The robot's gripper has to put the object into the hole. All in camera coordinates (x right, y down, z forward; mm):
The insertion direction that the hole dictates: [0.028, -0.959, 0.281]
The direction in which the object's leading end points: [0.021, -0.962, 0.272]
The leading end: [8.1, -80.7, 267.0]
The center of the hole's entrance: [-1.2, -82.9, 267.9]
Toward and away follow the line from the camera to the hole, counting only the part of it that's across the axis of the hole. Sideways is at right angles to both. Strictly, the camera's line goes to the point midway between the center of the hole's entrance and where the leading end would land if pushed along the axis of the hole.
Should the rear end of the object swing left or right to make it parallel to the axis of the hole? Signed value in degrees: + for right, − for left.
0

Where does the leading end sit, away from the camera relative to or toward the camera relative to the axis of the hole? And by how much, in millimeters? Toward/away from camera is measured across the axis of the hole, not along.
0 mm

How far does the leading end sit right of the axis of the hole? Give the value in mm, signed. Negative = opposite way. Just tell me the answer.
9

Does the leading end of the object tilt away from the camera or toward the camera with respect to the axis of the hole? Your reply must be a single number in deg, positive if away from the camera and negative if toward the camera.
-1
